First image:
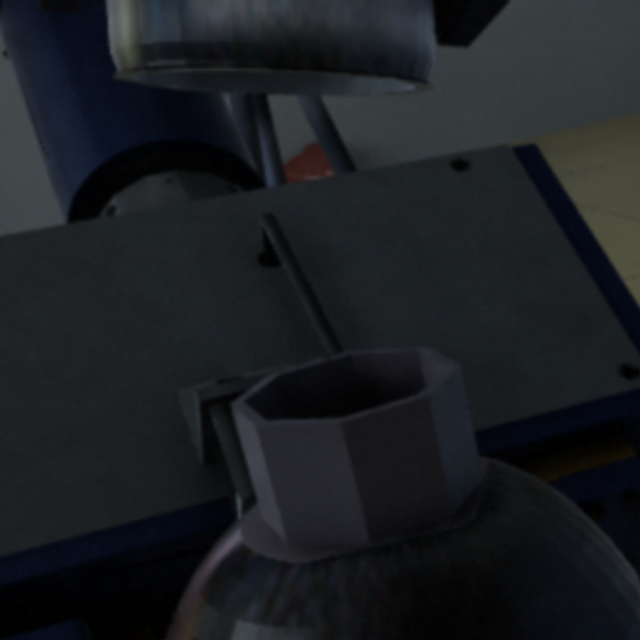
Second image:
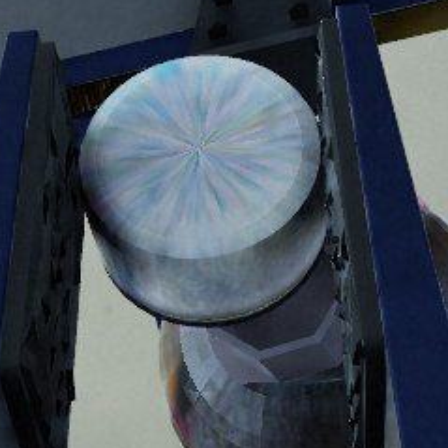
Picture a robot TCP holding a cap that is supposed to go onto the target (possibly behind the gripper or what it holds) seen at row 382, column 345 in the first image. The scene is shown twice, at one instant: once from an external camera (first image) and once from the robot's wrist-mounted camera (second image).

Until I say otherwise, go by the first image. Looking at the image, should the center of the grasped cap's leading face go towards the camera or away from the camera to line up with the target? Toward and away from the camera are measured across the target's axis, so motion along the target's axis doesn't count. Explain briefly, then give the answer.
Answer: The first image: bottom at (278, 83), target at (345, 382)
The second image: bottom at (211, 222), target at (271, 279)
Let g be the gap along the axis, d the offset away from the first image's camera, and s the offset to the right in the first image
s ≈ 0.2 mm
In the first image it looks 31.5 mm out along the axis: 0.96 g + 0.3 d = 31.5
In the second image it looks -1.6 mm across the axis (right is positive): 0.63 d + 0.78 s = -1.6
Solving: g = 33.7 mm, d = -2.8 mm
Answer: away
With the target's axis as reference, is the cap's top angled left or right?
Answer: right
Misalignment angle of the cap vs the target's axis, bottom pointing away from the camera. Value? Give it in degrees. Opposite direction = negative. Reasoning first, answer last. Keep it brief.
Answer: If it were straight, the cap would be seen about 85° from end-on
It's seen about 94° from end-on
Its top leans 94 - 85 = 9° away from the camera, so its bottom points towards the camera
Answer: -9
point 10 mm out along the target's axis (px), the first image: (326, 299)
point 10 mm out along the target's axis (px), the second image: (255, 259)
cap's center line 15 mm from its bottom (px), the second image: (200, 163)
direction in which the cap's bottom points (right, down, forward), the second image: [0.10, 0.52, 0.85]
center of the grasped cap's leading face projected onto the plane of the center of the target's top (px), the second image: (271, 295)
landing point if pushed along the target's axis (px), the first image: (348, 389)
